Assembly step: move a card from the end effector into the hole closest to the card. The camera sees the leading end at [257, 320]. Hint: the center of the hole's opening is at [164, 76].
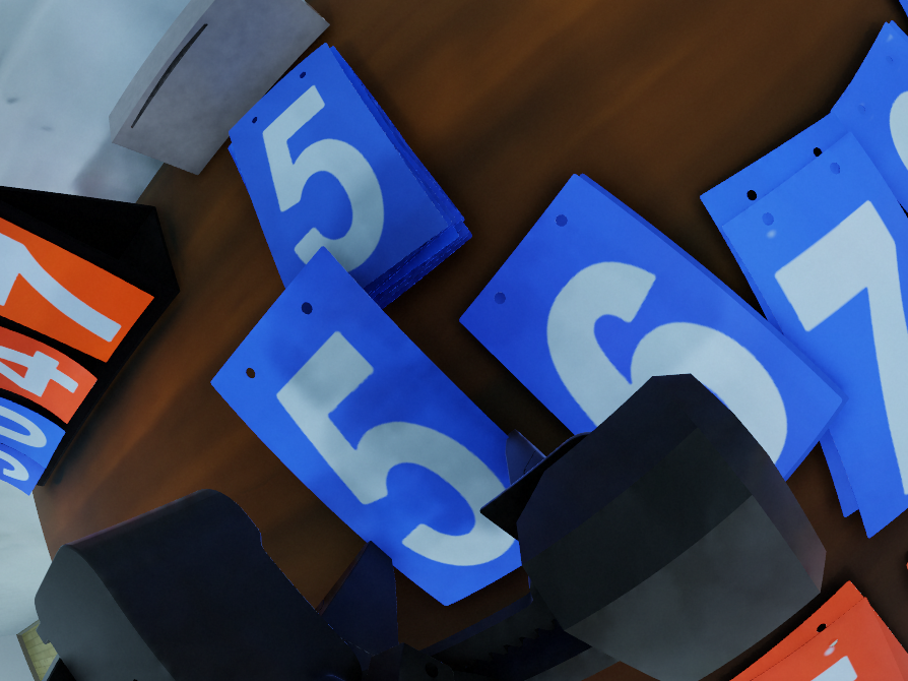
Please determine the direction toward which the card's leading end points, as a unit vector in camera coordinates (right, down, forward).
[-0.71, -0.70, 0.09]
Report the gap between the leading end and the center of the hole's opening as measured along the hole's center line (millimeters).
174.7 mm
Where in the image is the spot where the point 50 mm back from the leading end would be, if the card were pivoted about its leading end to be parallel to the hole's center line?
[311, 439]
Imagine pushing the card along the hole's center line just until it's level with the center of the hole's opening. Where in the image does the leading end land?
[172, 87]
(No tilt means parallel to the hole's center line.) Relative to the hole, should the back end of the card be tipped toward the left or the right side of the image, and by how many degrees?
Toward the left side, 19 degrees
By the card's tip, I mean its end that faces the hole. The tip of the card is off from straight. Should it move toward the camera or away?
away
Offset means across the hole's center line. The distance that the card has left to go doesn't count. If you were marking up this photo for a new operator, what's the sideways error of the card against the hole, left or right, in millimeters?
Right, 2.4 mm
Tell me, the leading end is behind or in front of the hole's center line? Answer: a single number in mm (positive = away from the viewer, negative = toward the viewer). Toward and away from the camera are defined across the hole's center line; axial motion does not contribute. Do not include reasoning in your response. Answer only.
9.1
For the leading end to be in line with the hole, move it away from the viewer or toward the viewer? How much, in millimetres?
toward, 9.1 mm
